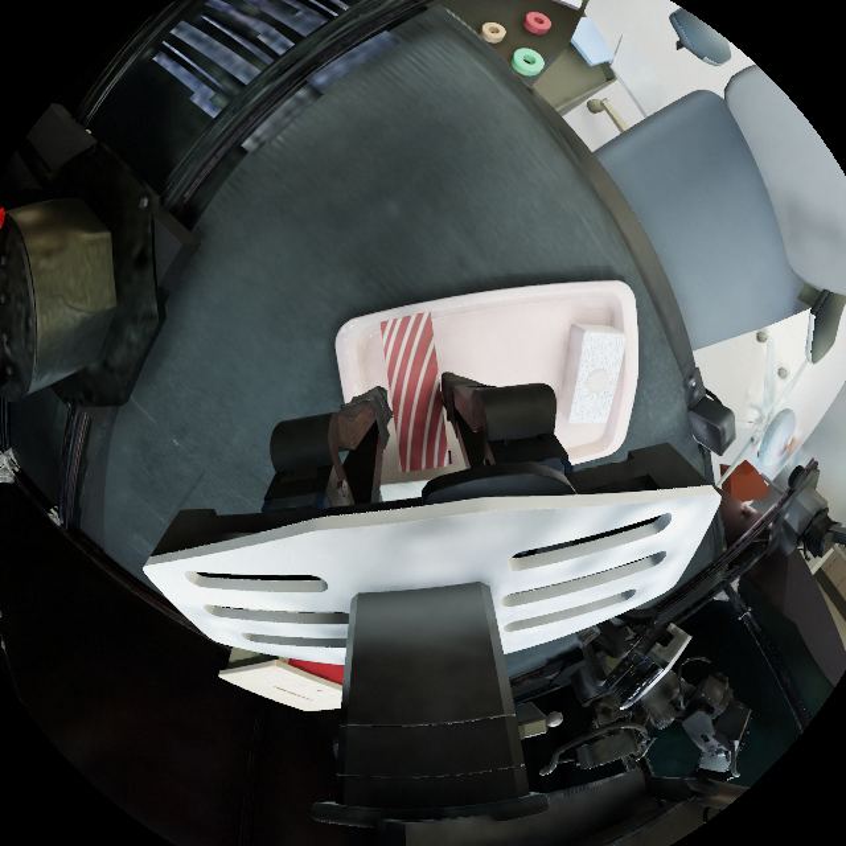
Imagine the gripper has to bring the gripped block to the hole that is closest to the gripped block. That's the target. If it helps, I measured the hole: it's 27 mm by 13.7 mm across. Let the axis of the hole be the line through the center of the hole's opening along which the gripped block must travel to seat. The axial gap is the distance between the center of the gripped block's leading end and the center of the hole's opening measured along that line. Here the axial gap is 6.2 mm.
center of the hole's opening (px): [428, 459]
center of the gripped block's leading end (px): [425, 466]
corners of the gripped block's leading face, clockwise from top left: [402, 465], [447, 459], [450, 466], [402, 472]
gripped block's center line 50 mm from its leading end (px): [411, 369]
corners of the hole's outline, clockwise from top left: [404, 455], [450, 450], [453, 463], [404, 469]
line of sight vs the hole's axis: 55°
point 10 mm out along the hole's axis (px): [426, 444]
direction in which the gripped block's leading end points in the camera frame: [0.14, 0.97, 0.20]
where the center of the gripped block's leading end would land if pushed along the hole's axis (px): [427, 475]
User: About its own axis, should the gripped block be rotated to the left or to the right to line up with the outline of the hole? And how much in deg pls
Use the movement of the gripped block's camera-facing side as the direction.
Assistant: left, 1°
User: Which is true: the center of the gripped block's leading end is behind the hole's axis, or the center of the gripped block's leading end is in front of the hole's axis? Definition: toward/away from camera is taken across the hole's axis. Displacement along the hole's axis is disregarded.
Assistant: in front
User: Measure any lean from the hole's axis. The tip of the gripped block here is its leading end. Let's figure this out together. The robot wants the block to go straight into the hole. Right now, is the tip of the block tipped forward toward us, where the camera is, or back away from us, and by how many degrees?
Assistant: Forward toward us, 17 degrees.
